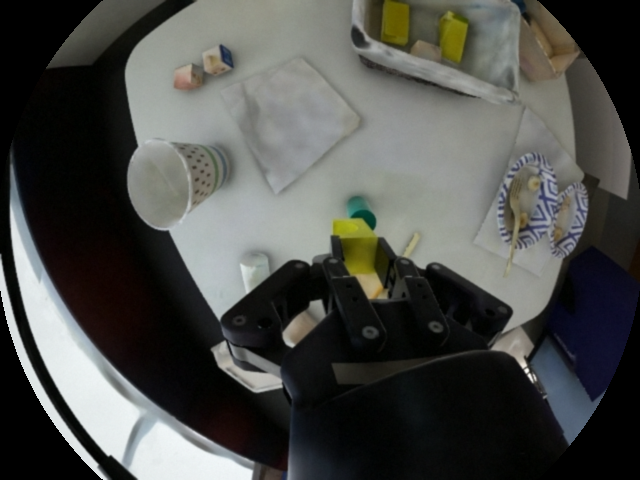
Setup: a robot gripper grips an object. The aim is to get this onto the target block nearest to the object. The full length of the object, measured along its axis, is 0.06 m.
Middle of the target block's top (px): (362, 223)
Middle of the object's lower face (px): (347, 232)
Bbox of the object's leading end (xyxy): [332, 218, 362, 247]
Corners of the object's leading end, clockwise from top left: (332, 218), (362, 218), (361, 246), (332, 247)
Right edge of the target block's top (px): (376, 219)

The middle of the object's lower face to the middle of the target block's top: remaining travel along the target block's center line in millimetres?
Unclear at this size: about 0 to 22 mm. A closer look would settle it.
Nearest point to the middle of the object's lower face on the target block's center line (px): (364, 227)
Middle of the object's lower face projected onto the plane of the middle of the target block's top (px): (346, 228)

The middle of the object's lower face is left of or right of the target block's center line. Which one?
Left

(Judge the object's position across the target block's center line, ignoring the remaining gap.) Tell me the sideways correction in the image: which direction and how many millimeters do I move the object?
Right, 17 mm

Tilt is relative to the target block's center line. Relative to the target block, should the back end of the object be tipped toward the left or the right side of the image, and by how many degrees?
Toward the left side, 5 degrees

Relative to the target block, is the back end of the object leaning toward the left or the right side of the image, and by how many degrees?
Toward the right side, 5 degrees

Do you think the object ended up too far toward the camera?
No

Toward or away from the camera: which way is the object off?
Away from the camera

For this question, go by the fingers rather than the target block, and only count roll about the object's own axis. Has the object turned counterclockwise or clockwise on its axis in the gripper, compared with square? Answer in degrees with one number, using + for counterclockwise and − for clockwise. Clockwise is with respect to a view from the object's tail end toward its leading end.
4

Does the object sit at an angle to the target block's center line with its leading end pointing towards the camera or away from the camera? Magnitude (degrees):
5 degrees away
